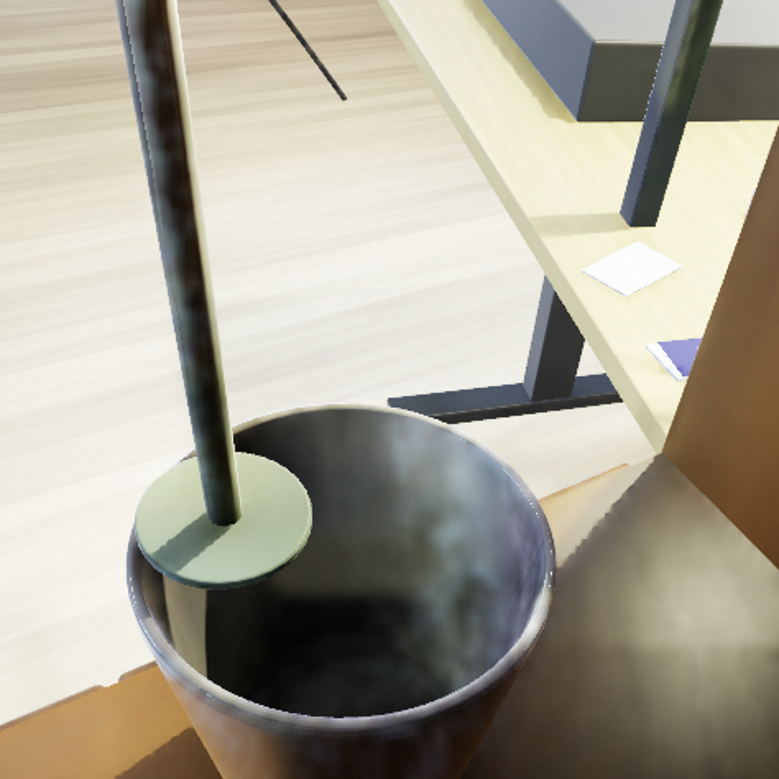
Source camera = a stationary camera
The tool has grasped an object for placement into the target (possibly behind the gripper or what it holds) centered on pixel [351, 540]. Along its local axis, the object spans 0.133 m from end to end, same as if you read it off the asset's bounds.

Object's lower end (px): (226, 521)
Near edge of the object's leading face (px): (226, 591)
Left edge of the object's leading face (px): (135, 526)
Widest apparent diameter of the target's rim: 405 px
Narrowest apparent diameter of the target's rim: 307 px
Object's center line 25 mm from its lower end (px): (207, 405)
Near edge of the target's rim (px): (370, 715)
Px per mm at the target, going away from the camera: 4.8
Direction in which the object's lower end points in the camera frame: [-0.16, 0.61, 0.77]
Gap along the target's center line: 3.4 mm
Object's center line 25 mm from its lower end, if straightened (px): (209, 398)
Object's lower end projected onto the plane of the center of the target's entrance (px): (228, 535)
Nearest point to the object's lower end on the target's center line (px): (351, 526)

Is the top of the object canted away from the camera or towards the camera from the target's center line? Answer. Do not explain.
Towards
